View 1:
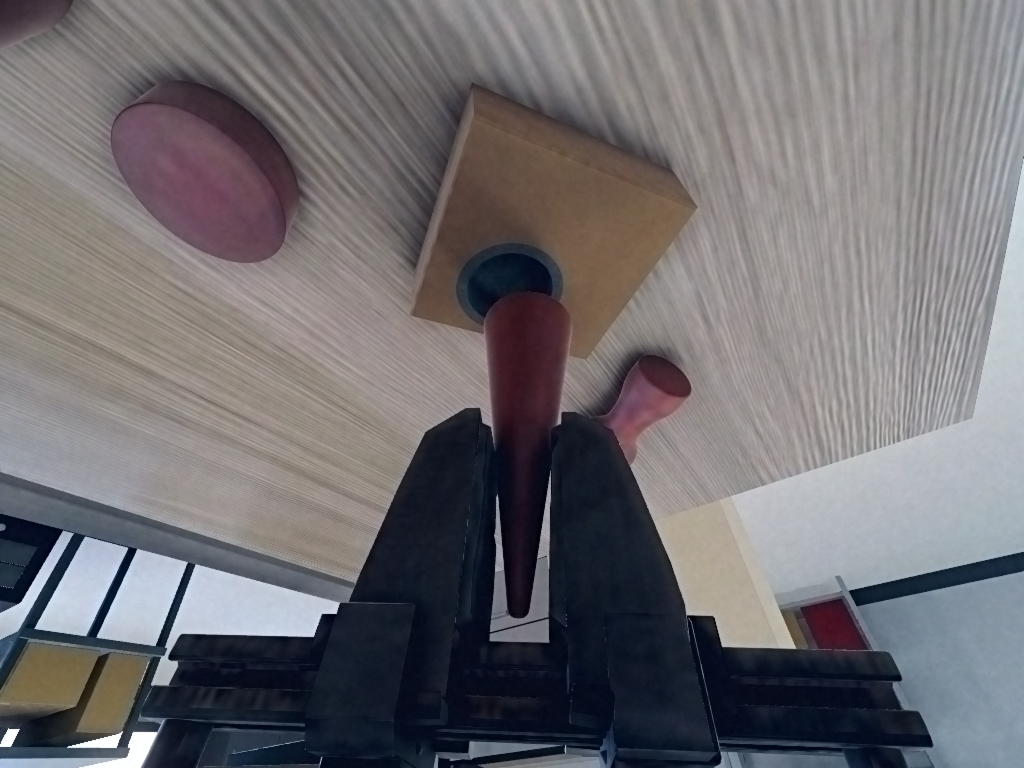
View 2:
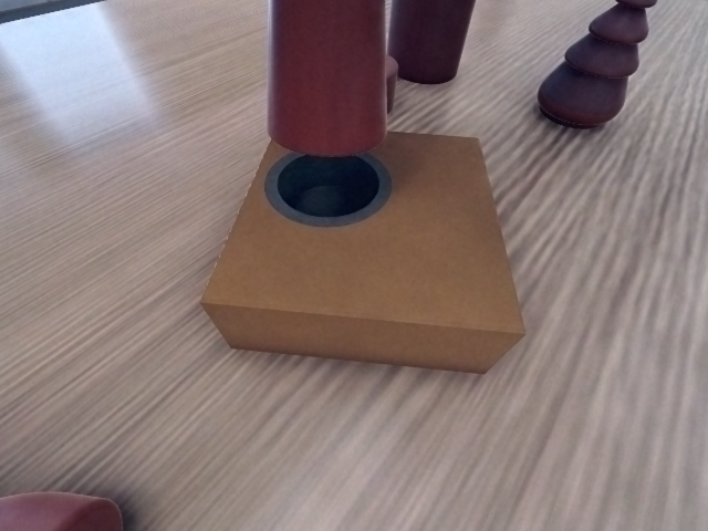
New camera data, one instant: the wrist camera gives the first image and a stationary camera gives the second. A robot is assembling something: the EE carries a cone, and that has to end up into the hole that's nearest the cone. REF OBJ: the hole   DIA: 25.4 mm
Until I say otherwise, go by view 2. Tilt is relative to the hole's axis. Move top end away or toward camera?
toward
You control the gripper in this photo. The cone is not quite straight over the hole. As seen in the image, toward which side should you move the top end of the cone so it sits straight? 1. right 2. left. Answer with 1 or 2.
2
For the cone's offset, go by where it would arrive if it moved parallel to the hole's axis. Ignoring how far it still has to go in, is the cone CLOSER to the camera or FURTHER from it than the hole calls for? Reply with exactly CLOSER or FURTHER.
CLOSER
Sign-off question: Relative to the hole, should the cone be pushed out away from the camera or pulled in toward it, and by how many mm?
Out away from the camera, 3.8 mm
